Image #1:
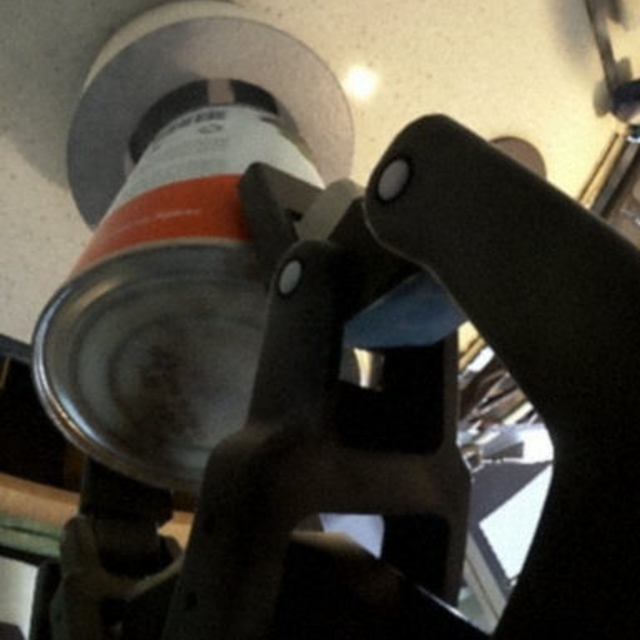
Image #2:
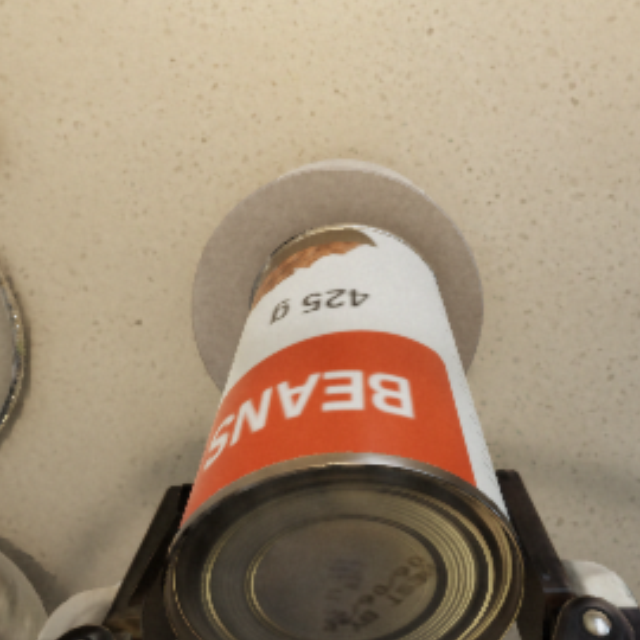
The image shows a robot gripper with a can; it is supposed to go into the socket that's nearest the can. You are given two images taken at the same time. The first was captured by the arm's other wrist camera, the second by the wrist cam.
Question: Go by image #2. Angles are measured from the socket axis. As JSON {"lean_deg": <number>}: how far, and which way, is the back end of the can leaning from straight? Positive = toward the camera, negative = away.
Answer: {"lean_deg": -13.0}
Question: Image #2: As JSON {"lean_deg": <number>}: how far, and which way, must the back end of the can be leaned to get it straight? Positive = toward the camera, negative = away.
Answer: {"lean_deg": 13.0}
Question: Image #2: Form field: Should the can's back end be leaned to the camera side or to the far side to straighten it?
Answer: The back end should be leaned 13.0° to the camera side.
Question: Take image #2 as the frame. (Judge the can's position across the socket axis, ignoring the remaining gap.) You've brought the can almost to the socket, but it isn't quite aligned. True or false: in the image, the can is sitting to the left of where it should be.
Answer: False
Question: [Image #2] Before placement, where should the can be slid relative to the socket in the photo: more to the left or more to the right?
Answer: It should be slid more to the left.
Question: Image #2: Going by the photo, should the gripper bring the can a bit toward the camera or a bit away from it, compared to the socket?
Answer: A bit away from the camera, 6 mm.
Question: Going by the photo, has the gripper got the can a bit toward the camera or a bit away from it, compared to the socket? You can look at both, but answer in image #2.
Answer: A bit toward the camera, 6 mm.
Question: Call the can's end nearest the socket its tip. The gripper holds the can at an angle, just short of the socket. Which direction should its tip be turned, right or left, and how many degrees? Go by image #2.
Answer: Right, 2.2 degrees
